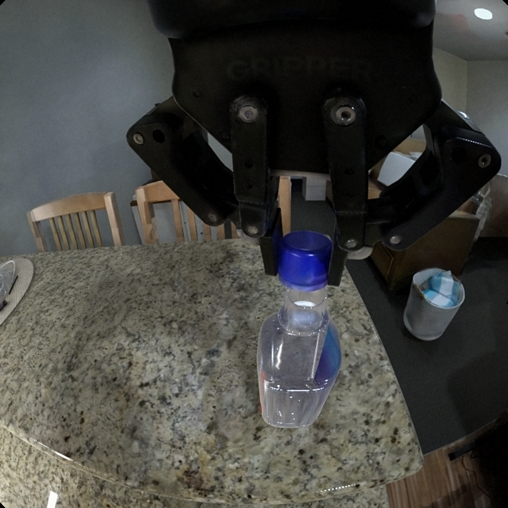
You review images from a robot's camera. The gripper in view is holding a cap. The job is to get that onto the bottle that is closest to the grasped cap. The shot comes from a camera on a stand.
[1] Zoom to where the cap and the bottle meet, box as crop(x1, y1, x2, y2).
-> crop(240, 210, 370, 340)
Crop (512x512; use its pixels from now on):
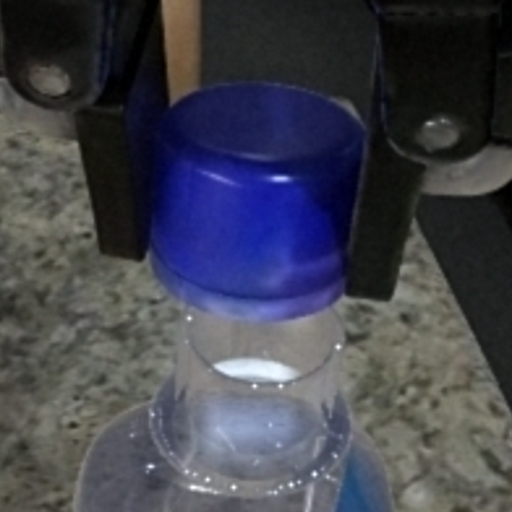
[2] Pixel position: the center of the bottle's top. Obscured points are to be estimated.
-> [262, 330]
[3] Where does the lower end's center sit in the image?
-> [251, 260]
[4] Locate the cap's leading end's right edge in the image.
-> [353, 270]
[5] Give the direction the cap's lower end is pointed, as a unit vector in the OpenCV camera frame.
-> [0.02, 0.87, 0.49]
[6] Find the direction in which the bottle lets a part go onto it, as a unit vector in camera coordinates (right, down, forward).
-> [0.05, 0.83, 0.55]
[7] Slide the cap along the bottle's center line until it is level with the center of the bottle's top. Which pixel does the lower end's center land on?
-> [247, 300]
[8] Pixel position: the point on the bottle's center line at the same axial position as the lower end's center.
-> [267, 290]
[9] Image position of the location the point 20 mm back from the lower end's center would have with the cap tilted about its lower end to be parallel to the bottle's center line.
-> [261, 146]
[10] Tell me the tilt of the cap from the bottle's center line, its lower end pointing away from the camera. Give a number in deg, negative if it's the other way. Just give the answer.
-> -4
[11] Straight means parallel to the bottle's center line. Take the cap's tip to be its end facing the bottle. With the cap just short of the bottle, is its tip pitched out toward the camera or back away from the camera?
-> Out toward the camera
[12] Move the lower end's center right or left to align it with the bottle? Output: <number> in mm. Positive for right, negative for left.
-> 2.7
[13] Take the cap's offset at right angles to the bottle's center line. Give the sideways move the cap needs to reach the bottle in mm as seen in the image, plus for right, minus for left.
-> +2.7 mm
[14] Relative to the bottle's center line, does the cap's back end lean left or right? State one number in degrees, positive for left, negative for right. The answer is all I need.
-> -1
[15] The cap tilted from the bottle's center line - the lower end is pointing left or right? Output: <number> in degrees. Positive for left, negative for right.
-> 1
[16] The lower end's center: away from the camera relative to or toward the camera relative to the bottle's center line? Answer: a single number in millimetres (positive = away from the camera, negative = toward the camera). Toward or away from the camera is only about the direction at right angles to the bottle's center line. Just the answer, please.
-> 6.5
